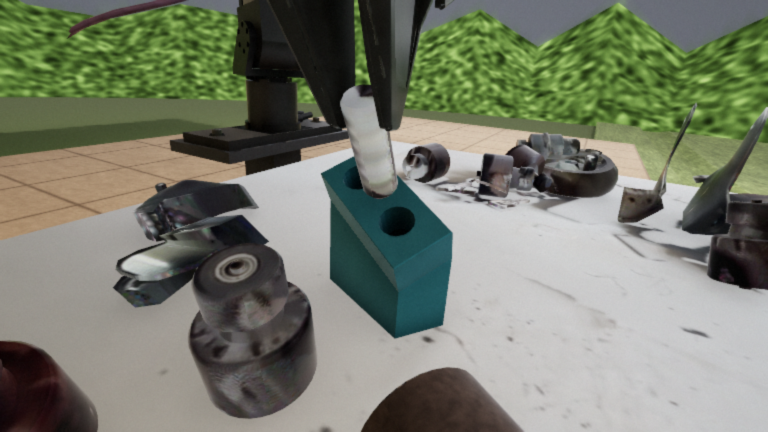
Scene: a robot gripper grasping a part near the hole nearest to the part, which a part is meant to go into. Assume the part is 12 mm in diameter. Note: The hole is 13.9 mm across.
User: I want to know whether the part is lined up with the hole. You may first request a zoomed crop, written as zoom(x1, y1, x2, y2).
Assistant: zoom(260, 90, 510, 340)
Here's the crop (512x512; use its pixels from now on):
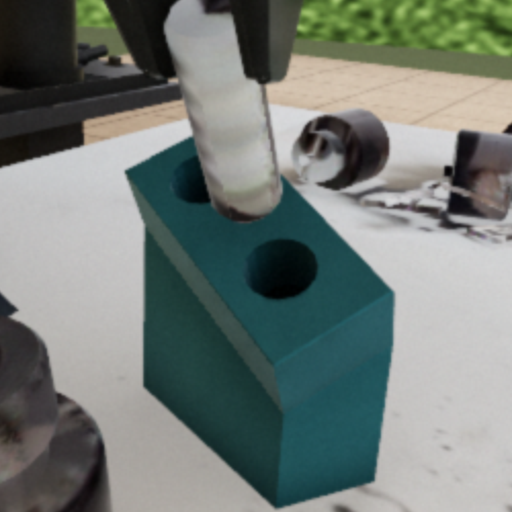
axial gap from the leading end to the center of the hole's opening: 18.5 mm
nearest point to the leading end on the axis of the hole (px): (269, 202)
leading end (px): (247, 199)

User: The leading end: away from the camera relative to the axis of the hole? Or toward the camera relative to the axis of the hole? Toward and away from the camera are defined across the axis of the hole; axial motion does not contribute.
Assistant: away

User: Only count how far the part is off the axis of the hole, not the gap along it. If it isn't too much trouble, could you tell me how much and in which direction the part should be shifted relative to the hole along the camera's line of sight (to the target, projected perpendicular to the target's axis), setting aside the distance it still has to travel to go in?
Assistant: 1.7 mm toward the camera
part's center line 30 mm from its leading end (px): (216, 58)
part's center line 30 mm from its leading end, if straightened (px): (219, 55)
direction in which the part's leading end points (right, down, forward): [0.14, 0.59, 0.80]
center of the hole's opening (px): (280, 268)
